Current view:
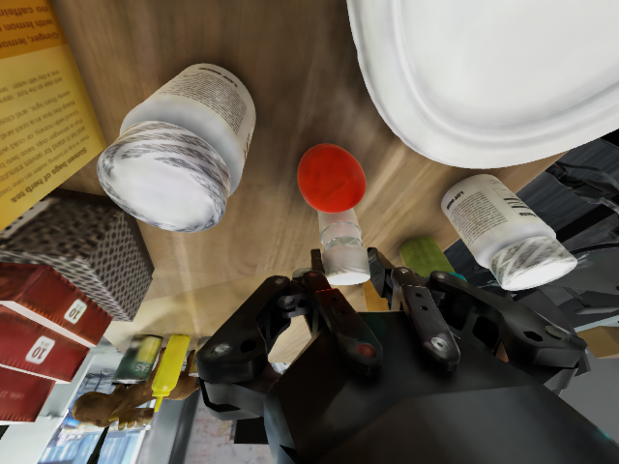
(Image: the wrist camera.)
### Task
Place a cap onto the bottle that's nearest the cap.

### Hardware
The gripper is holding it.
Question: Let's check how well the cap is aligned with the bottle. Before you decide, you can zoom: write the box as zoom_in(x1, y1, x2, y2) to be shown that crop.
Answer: zoom_in(290, 210, 390, 310)
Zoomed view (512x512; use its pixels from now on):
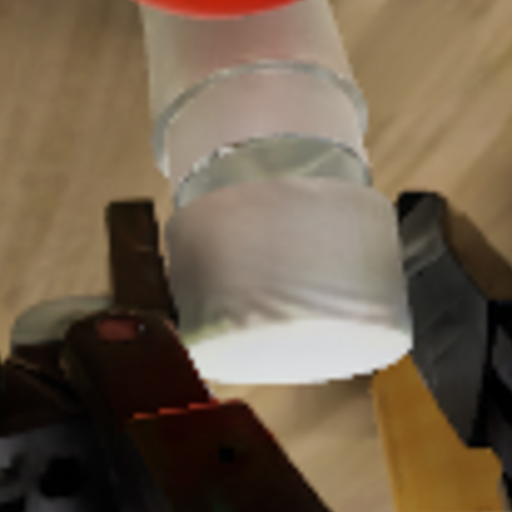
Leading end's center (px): [277, 223]
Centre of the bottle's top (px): [272, 198]
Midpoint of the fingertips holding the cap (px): [265, 247]
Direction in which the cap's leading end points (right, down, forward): [-0.04, -0.89, 0.46]
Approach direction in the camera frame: [-0.05, -0.74, 0.67]
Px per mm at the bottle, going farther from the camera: 4.0
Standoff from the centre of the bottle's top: 5.8 mm
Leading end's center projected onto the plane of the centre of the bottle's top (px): [271, 191]
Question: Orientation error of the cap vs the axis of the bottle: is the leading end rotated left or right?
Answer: Right
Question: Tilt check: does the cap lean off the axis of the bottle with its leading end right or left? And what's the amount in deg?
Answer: 4° right
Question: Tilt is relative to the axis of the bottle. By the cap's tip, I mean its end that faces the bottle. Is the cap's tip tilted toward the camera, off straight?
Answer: Yes.
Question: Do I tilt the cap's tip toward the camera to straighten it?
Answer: No.
